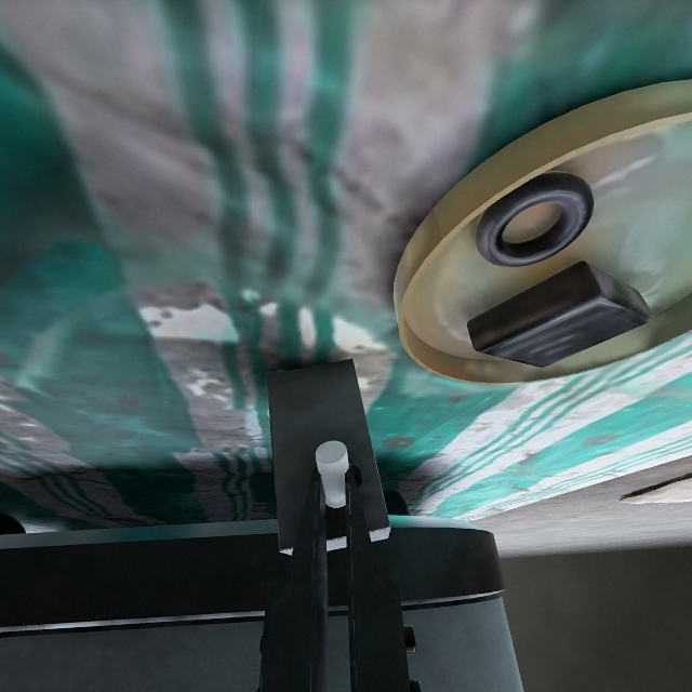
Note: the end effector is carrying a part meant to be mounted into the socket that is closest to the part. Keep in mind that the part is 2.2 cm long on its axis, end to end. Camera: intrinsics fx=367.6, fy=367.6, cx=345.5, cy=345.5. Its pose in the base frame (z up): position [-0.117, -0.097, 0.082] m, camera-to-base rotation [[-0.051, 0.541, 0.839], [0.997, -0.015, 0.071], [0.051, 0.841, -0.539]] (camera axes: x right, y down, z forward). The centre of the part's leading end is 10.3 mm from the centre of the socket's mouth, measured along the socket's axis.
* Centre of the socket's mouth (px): [346, 477]
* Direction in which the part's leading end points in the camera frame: [0.14, 0.83, 0.54]
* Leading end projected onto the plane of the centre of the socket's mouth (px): [340, 502]

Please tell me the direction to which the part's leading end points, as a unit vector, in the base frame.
[0.90, 0.16, 0.42]

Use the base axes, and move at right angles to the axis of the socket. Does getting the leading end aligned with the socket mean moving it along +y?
Yes

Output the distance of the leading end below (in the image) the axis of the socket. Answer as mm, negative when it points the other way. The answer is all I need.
8.3

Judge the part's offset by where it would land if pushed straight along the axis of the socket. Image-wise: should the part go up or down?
Up

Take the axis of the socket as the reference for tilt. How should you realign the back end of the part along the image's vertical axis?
Tilt it down

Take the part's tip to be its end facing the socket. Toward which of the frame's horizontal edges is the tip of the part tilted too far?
Toward the bottom edge

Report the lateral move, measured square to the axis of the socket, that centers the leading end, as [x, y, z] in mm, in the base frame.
[-0.3, 2.4, -8.2]

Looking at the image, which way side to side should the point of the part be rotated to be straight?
Left

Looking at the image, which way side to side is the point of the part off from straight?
Right

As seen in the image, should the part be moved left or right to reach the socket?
Right
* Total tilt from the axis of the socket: 25°
